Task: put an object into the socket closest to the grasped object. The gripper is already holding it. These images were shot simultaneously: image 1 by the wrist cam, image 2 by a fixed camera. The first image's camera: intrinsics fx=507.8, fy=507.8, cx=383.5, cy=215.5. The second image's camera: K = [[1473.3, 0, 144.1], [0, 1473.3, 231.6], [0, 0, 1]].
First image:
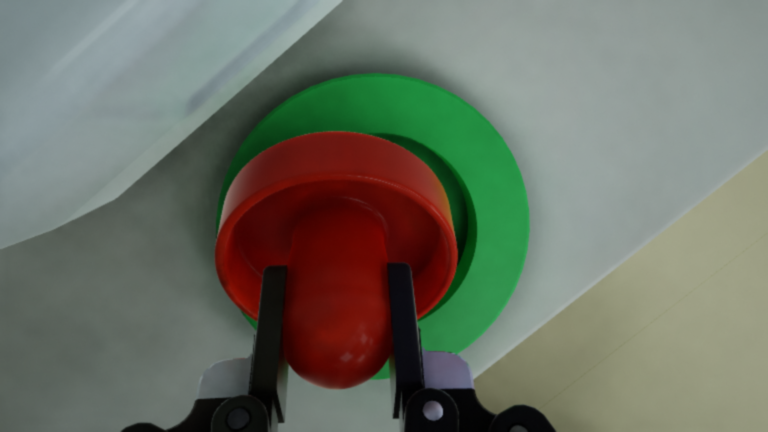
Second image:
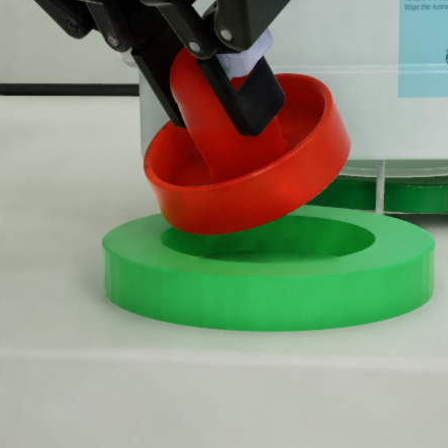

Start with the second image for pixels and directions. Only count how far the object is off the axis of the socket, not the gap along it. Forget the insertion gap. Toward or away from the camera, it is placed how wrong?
Too far away from the camera

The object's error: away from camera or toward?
Away from the camera.

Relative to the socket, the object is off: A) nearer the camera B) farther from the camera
B

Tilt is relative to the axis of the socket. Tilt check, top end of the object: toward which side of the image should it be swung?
Right

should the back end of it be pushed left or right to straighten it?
right

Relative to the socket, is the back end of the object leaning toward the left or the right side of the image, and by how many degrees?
Toward the left side, 20 degrees

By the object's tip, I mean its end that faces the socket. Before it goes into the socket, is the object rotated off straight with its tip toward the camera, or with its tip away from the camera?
It's rotated with its tip away from the camera.

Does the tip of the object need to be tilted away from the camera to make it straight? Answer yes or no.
no

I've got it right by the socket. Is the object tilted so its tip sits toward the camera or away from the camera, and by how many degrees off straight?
Tip away from the camera, 21°

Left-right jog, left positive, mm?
-4 mm

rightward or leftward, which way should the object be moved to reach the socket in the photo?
rightward
